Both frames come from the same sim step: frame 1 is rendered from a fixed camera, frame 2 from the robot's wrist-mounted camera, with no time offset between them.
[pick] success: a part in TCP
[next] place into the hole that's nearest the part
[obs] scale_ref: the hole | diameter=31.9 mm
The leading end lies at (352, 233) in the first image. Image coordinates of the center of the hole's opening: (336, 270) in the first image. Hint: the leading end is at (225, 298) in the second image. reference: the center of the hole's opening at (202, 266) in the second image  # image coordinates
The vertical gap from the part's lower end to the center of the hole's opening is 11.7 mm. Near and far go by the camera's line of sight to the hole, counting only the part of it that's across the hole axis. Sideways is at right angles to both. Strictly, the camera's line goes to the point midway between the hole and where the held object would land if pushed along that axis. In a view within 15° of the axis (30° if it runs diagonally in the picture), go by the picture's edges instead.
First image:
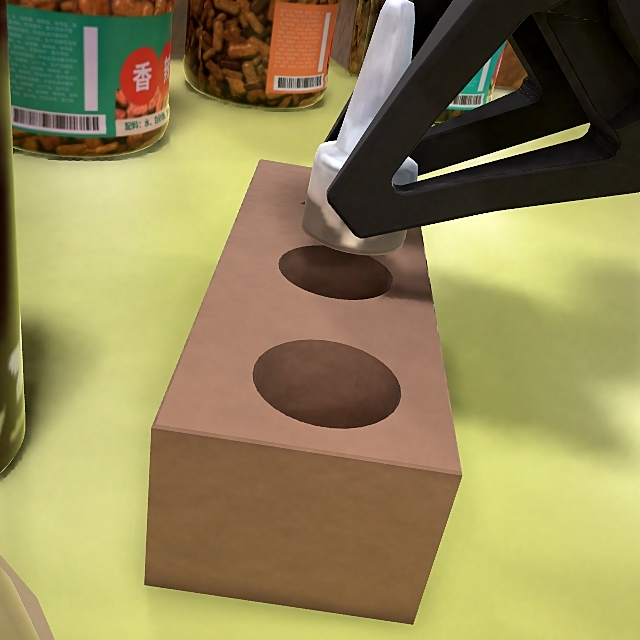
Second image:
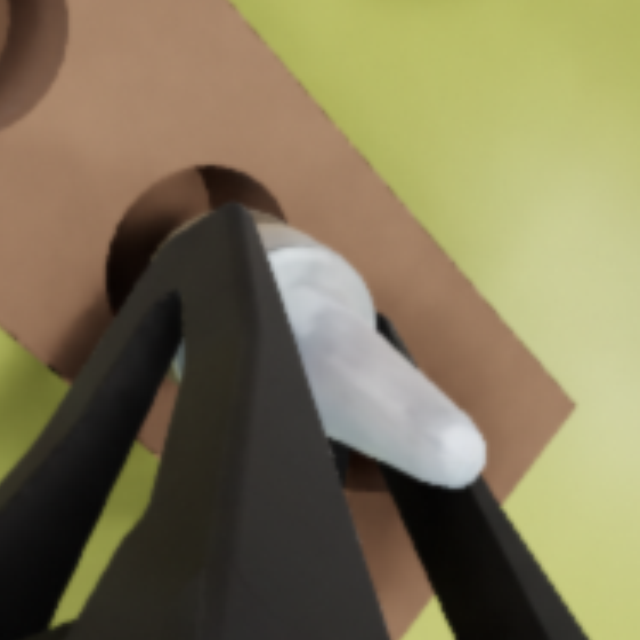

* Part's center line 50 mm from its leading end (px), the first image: (393, 38)
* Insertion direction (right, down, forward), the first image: [-0.15, 0.85, 0.50]
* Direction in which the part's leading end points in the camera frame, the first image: [-0.17, 0.86, 0.49]
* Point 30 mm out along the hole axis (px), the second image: (294, 319)
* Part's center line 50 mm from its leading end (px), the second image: (417, 431)
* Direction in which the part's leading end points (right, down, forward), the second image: [-0.47, -0.20, 0.86]
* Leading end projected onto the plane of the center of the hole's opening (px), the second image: (193, 279)
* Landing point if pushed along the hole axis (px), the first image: (345, 272)

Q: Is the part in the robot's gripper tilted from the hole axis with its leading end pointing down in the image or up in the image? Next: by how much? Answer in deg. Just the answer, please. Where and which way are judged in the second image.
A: Up, 1 degree

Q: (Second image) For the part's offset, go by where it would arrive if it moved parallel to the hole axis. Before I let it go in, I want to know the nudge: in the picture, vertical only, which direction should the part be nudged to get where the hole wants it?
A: Up

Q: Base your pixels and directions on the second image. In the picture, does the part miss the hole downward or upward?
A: It misses downward in the picture.

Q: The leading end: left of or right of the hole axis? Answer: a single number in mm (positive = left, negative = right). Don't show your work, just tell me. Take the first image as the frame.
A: -2.5

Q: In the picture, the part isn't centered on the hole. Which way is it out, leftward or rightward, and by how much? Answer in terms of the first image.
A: Rightward, 2.5 mm
